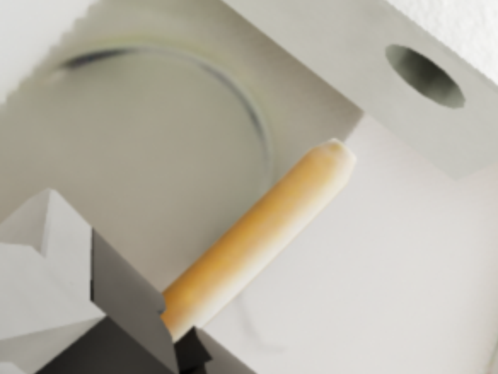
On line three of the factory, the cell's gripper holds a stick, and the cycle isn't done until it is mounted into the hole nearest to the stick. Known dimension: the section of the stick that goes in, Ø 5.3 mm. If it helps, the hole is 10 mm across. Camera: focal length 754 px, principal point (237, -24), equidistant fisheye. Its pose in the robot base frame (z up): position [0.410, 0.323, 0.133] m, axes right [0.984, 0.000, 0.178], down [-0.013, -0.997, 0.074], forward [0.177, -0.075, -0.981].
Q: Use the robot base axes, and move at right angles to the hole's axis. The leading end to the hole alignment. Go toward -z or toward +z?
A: +z
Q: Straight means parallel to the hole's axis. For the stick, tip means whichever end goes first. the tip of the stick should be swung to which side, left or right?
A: left
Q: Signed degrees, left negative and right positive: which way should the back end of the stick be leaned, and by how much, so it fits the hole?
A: +5°
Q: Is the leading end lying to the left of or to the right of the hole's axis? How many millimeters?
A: left, 1.9 mm
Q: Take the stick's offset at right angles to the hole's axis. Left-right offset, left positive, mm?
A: 1.9 mm
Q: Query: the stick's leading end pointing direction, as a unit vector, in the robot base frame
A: [0.75, 0.64, -0.17]
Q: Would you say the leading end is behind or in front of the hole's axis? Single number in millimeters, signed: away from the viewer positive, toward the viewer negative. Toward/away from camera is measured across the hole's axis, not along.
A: 1.9
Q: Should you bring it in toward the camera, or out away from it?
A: In toward the camera
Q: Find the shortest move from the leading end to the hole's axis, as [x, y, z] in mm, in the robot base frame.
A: [1.0, -0.2, 2.5]
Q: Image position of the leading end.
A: (345, 149)
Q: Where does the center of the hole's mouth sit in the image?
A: (424, 77)
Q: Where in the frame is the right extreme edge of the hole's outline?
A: (463, 107)
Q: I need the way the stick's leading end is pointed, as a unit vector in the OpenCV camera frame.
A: [0.71, -0.66, 0.26]
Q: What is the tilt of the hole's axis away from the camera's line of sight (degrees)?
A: 71°
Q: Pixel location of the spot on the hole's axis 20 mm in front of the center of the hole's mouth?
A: (298, 237)
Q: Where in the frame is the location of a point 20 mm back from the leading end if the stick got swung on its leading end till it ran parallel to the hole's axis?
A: (213, 307)
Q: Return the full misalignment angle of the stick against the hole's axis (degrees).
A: 5°
